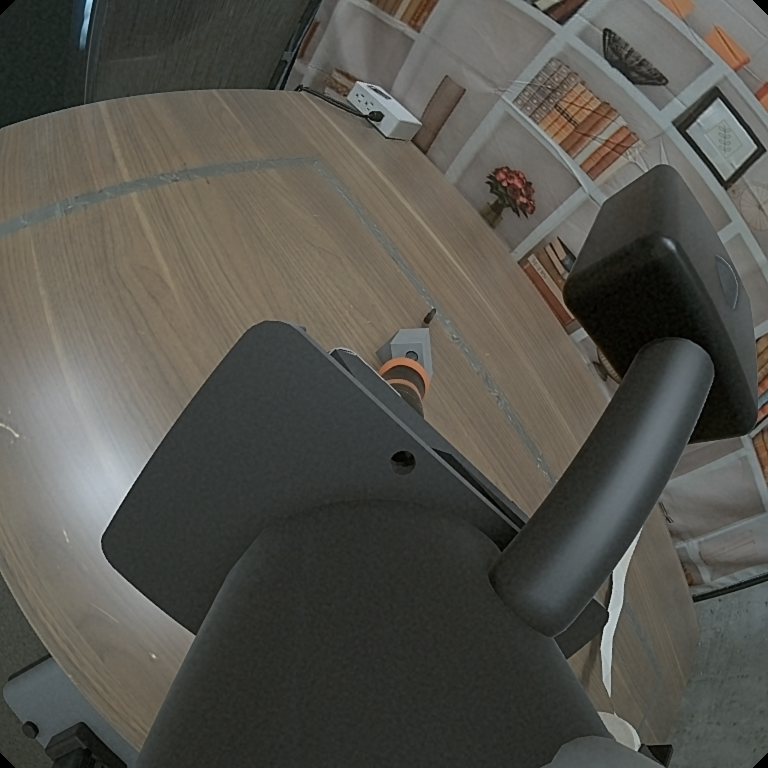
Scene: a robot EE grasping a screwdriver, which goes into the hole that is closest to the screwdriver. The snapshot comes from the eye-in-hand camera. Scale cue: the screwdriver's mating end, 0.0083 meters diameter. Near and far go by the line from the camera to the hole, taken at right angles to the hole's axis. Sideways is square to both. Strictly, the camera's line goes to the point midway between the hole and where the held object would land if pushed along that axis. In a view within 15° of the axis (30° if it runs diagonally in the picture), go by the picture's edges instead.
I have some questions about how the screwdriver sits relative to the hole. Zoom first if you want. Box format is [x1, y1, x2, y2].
[360, 290, 460, 390]
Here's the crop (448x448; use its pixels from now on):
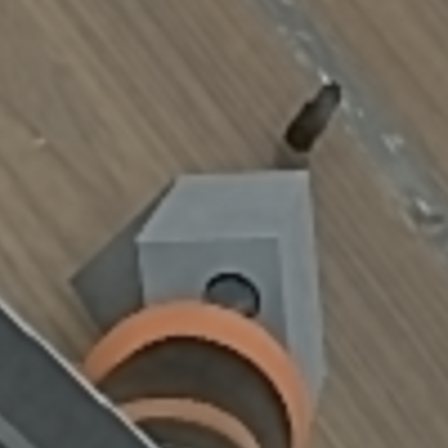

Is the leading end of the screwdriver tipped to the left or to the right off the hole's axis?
Left

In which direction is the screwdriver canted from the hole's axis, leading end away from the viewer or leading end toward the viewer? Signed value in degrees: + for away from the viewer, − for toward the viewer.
5.5

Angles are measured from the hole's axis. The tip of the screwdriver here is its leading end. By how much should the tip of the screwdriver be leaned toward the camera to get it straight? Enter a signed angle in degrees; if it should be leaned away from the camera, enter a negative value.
5.5°
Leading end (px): [231, 302]
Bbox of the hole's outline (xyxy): [202, 272, 260, 326]
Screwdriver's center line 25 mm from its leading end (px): [213, 352]
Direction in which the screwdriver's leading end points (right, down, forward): [0.18, -0.37, 0.91]
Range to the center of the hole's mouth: 27.4 cm
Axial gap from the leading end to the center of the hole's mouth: 1 mm
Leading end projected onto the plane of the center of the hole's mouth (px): [232, 299]
